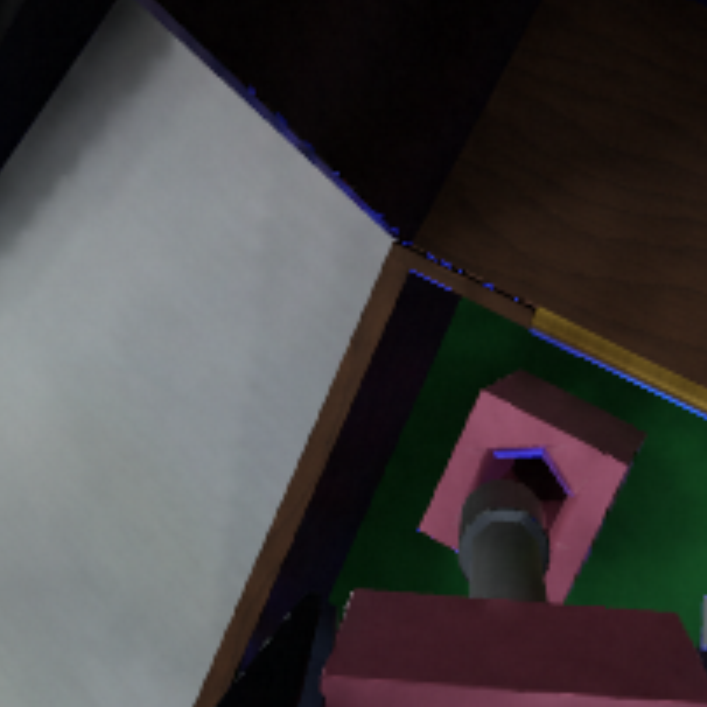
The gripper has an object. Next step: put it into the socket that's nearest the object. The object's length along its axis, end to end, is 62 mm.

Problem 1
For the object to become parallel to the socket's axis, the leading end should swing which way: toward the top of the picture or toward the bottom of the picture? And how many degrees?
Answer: 0°
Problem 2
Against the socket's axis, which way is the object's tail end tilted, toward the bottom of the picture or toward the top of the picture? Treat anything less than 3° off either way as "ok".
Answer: ok
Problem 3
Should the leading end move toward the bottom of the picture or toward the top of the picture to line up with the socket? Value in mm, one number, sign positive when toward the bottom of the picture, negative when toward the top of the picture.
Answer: +3.3
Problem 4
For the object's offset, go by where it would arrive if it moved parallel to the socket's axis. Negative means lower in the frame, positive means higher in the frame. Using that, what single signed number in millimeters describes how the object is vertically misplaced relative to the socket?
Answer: +3.3 mm
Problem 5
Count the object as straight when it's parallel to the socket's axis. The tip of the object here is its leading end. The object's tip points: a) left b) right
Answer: a
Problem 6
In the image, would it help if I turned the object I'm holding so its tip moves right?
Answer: Yes
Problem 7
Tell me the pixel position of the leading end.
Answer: (502, 520)
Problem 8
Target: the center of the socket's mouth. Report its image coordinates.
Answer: (520, 499)
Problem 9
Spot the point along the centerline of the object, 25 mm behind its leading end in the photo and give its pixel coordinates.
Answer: (506, 586)
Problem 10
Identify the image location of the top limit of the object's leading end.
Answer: (502, 478)
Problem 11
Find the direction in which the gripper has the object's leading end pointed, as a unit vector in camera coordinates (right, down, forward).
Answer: [-0.02, -0.03, 1.00]
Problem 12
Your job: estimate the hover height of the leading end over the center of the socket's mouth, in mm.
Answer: 22.7 mm
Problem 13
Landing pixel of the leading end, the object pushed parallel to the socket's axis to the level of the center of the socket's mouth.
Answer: (539, 480)
